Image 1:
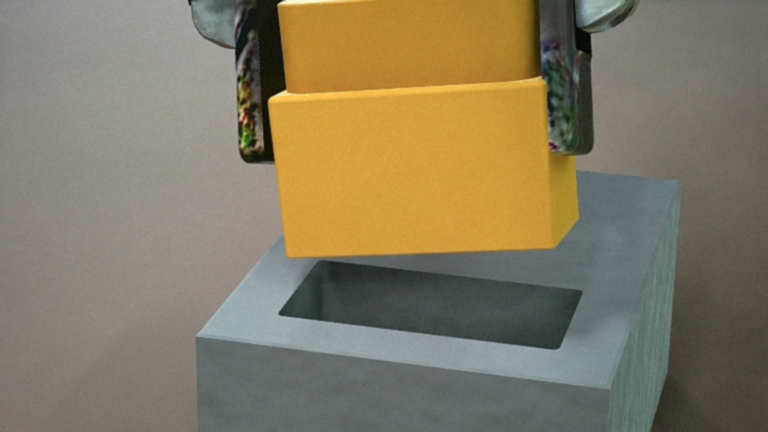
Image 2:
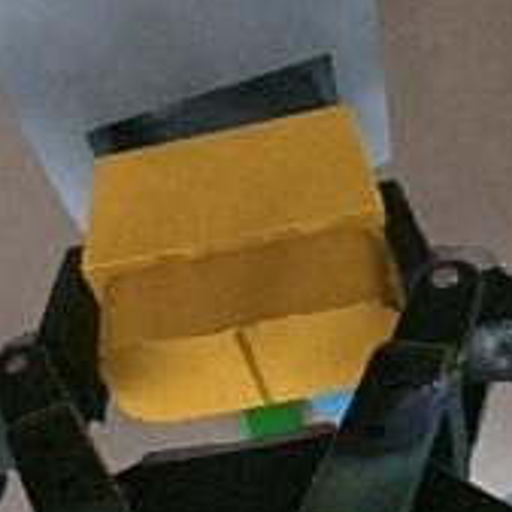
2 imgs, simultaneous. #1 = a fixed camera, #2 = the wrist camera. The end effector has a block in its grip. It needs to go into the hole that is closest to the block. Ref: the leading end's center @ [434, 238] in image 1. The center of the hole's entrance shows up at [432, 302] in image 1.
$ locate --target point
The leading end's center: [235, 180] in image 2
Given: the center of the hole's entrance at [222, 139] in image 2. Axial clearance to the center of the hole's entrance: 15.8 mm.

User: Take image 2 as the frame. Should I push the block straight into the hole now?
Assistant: Not yet. Swing the block's back end 9° right and 9° farther from the camera, pivoting on its leading end. Then slide it straight in.
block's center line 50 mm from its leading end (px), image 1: [413, 21]
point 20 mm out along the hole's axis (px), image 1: [434, 222]
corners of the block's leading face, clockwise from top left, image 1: [284, 259], [326, 228], [580, 218], [554, 249]
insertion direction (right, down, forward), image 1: [-0.01, 0.93, 0.37]
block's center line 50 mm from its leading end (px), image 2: [251, 341]
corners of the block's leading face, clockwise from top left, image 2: [95, 157], [349, 102], [366, 199], [136, 248]
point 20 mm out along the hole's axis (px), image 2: [240, 193]
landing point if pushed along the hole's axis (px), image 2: [221, 138]
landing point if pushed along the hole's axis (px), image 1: [432, 301]

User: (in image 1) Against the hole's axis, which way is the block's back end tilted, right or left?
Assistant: left

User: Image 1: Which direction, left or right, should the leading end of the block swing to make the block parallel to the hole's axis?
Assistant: left
